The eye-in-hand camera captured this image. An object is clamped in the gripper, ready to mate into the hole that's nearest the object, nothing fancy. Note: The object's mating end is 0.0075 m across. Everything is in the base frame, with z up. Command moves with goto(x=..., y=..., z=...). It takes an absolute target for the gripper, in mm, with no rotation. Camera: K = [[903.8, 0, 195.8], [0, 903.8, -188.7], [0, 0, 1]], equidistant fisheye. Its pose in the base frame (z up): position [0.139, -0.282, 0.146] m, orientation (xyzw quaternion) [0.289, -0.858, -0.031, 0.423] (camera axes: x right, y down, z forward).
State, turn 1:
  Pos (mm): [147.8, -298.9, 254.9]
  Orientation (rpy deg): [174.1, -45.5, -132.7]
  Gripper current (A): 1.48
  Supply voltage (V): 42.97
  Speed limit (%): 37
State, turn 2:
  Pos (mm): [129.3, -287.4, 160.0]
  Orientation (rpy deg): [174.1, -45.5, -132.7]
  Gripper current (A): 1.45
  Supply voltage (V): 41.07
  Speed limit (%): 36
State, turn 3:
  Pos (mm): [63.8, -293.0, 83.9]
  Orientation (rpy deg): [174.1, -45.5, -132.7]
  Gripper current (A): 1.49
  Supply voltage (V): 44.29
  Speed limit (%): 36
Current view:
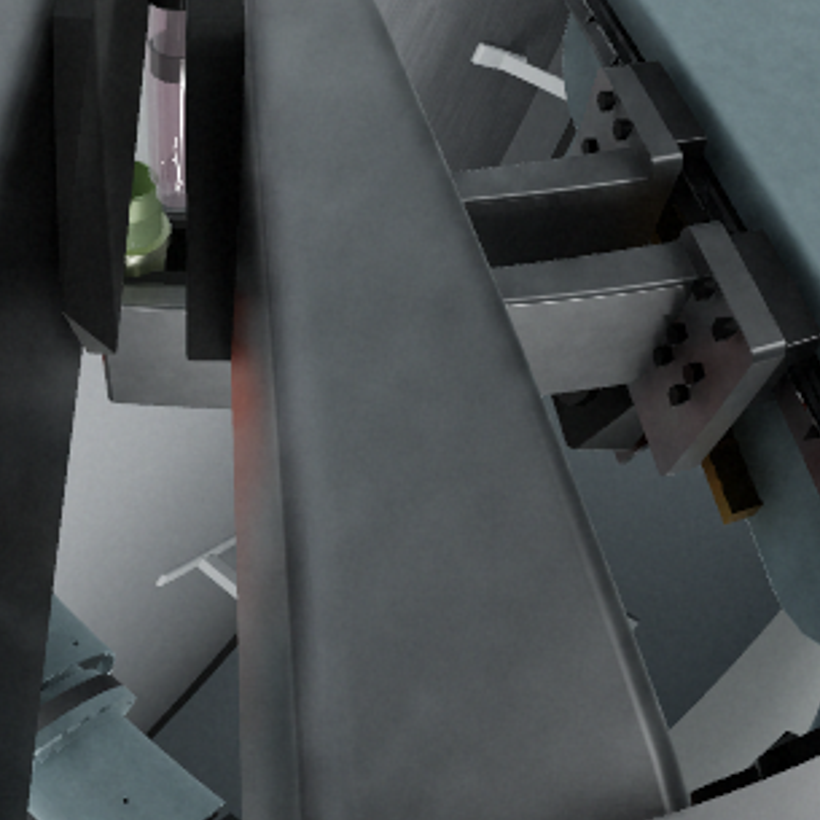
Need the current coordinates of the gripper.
[63.8, -293.0, 83.9]
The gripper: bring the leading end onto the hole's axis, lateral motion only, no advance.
goto(x=63.2, y=-293.4, z=73.5)
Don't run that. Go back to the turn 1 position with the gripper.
goto(x=147.8, y=-298.9, z=254.9)
